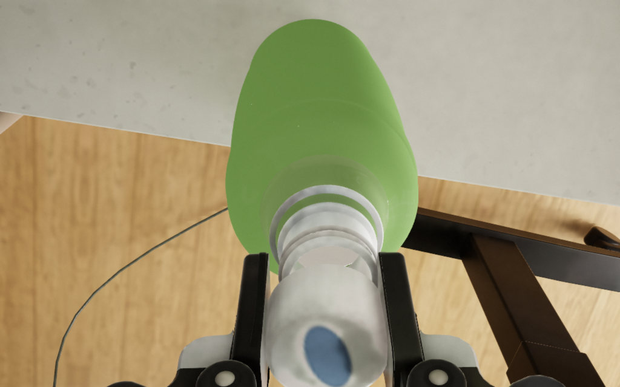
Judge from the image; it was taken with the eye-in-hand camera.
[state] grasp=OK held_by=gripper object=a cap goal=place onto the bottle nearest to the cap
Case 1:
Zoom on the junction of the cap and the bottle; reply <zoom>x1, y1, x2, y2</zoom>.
<zoom>220, 177, 430, 387</zoom>
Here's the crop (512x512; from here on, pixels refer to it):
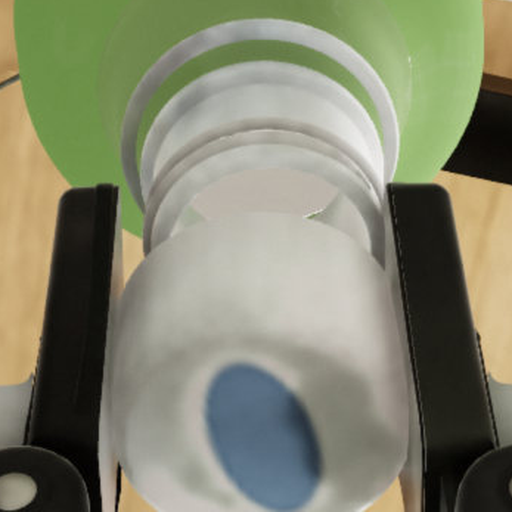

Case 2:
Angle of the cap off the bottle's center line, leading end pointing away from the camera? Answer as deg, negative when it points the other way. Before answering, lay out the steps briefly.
Leading end at (257, 326)
10 mm back along its center line: (260, 390)
If it were straight, that would be at (261, 383)
The difference has a component of 7.8 px away from the camera
At about 8.18 px/mm, that's 7.8 / 8.18 = 1.0 mm
Its rear end leans asin(1.0 / 10) = 6° that way, so its leading end points toward the camera
Answer: -6

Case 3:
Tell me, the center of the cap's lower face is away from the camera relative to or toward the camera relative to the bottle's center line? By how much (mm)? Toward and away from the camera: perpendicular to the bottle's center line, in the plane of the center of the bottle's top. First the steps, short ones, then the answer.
Leading end at (257, 326), bottle at (269, 258)
Gap along the axis ≈ 6.0 mm
Pushed straight on, it lands at (255, 294)
Its miss has a component of 34.5 px away from the camera
Scale that way ≈ 7.82 px/mm
Offset = 34.5 / 7.82 = 4.4 mm
Answer: 4.4 mm away

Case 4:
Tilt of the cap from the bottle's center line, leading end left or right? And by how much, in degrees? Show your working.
Leading end at (257, 326)
10 mm back along its center line: (260, 390)
If it were straight, that would be at (261, 383)
The difference has a component of 0.7 px left
At about 9.97 px/mm, that's 0.7 / 9.97 = 0.1 mm
Its rear end leans asin(0.1 / 10) = 1° that way, so its leading end points right
Answer: 1 degree right

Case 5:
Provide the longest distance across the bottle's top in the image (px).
240

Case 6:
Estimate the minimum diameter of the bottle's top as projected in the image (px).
203

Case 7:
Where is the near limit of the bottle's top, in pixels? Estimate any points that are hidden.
(263, 153)

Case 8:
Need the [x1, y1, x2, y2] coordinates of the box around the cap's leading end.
[116, 211, 399, 431]

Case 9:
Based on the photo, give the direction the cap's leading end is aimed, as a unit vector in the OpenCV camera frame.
[-0.01, -0.50, 0.87]

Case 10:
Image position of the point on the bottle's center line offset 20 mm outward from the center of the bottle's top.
(278, 369)

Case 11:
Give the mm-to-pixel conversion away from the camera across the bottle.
7.9
